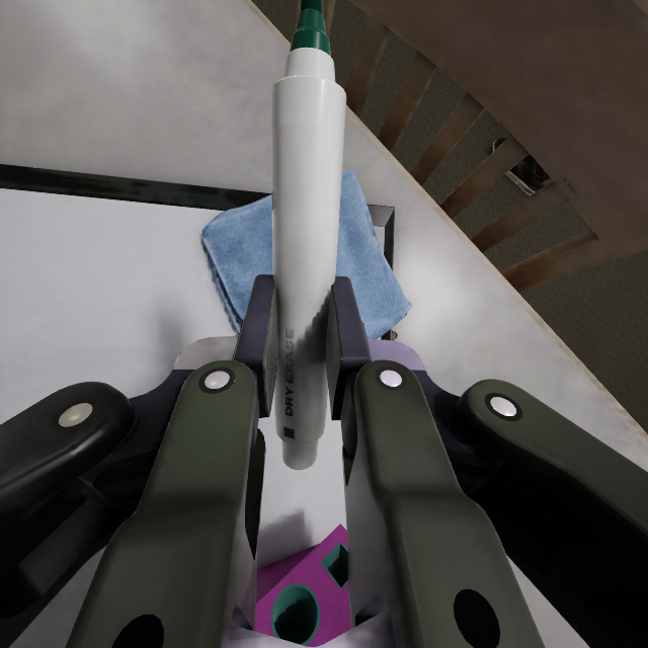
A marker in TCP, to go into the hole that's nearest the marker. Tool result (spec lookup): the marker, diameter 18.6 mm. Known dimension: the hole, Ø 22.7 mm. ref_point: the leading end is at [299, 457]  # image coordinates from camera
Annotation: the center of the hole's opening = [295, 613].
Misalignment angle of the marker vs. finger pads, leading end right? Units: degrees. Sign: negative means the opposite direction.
1
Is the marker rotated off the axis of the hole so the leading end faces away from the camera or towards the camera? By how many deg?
Towards, 1°
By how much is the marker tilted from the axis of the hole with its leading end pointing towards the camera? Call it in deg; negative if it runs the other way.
1
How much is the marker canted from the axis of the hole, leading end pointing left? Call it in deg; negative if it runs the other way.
-1
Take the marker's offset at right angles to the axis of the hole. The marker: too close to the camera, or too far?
Too close
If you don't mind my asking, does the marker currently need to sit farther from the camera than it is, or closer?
farther
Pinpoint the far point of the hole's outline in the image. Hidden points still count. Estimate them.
[297, 586]
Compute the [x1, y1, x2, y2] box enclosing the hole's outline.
[273, 586, 317, 645]
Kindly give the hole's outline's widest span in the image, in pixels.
59 px
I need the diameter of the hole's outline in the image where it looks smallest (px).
43 px
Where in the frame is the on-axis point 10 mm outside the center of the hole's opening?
[296, 602]
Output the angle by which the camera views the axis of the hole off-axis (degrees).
23°
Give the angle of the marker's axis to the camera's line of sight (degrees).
45°
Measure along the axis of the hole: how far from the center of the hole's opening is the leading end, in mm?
108 mm
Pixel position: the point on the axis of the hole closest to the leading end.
[306, 455]
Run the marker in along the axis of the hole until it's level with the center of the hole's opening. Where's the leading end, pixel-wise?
[290, 615]
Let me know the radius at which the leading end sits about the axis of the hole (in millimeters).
3 mm
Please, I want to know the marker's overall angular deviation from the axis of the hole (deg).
2°
